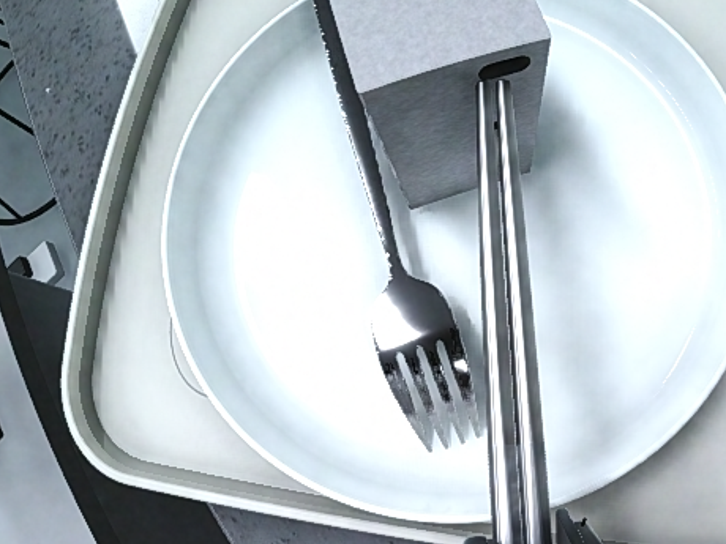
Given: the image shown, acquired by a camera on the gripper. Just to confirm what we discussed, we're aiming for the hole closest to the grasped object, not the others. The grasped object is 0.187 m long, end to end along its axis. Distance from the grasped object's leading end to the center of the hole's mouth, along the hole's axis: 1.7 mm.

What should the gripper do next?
Tilt the grasped object's back end 15° to the right and 2° further from the camera, pivoting on its leading end. Move the grasped object 3.3 mm to the right and 1.1 mm nearer to the camera. Then push it straight in.

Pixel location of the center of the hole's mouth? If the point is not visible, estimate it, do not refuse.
(504, 68)

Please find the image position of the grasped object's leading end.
(493, 82)

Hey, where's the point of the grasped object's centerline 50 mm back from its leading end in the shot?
(507, 316)

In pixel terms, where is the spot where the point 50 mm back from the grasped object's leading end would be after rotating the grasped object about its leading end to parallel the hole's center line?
(575, 303)

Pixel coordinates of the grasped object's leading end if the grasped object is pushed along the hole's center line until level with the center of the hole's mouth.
(490, 75)
